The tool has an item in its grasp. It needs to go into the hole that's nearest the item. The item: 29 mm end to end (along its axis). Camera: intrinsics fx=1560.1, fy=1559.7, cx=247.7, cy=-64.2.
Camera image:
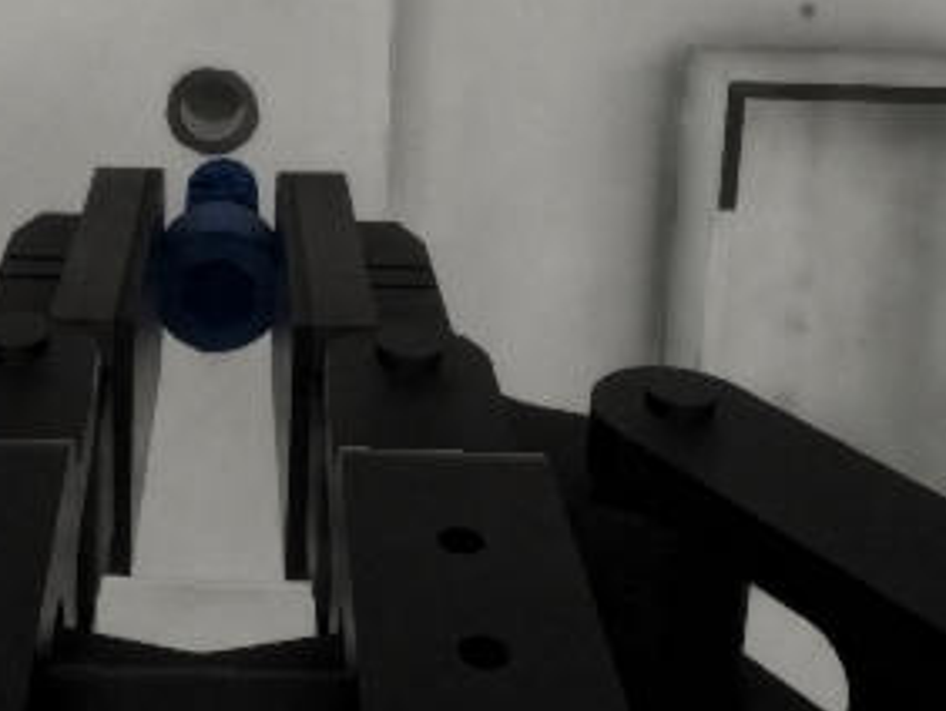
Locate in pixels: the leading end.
(222, 190)

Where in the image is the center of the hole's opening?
(212, 112)

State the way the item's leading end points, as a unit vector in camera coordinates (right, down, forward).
[0.00, -0.19, 0.98]

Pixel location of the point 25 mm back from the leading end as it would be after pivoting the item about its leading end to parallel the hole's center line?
(218, 273)

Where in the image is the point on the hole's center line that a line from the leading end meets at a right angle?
(204, 206)

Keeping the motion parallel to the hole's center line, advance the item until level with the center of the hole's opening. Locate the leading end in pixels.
(227, 98)

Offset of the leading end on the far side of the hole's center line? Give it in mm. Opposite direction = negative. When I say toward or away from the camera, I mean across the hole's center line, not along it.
-2

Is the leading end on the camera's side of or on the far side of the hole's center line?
Camera's side
